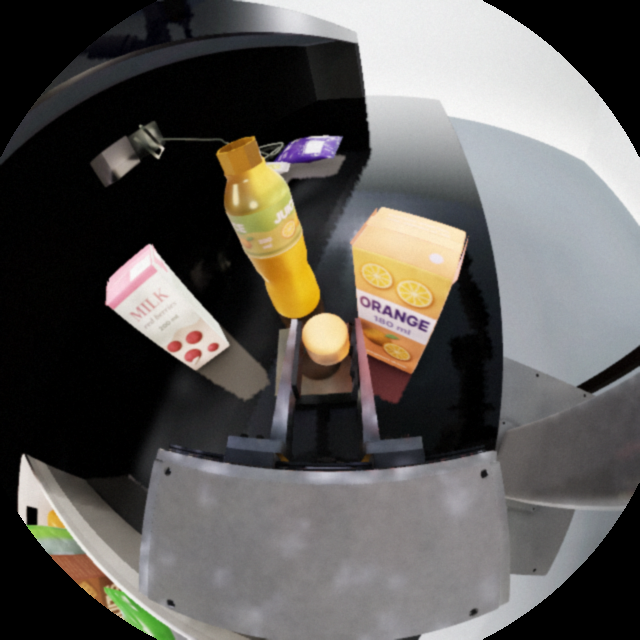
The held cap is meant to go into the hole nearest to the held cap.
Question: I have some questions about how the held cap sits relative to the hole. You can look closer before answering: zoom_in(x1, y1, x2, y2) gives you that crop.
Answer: zoom_in(240, 290, 380, 430)
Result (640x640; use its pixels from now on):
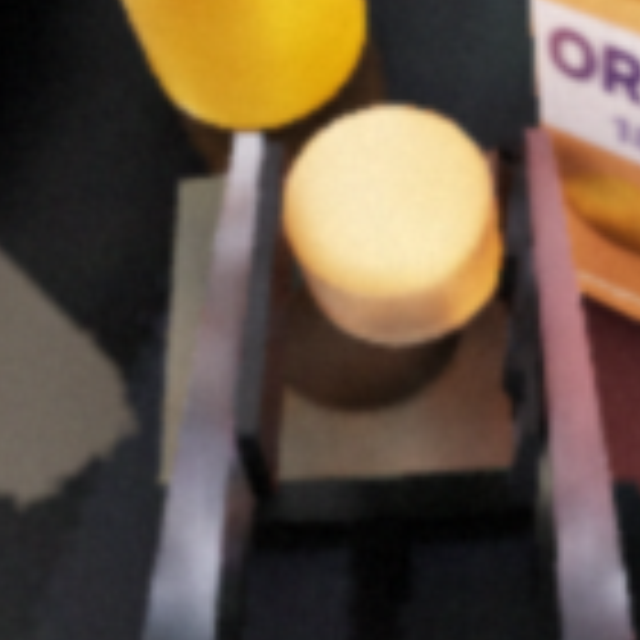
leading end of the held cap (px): (402, 248)
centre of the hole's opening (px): (361, 313)
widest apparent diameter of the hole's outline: 208 px
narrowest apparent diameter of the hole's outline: 187 px
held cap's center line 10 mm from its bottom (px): (393, 222)
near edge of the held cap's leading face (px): (438, 337)
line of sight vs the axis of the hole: 25 deg
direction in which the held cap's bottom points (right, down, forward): [0.16, 0.47, 0.87]
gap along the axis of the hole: 12.5 mm
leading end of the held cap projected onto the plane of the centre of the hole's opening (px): (413, 281)
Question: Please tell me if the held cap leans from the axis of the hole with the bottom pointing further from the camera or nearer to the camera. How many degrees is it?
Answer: further, 3 deg
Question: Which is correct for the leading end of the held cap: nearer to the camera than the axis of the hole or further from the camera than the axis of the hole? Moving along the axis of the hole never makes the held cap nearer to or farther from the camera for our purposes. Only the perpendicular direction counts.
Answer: further
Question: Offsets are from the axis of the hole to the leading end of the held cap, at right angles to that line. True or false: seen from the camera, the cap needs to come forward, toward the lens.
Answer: True
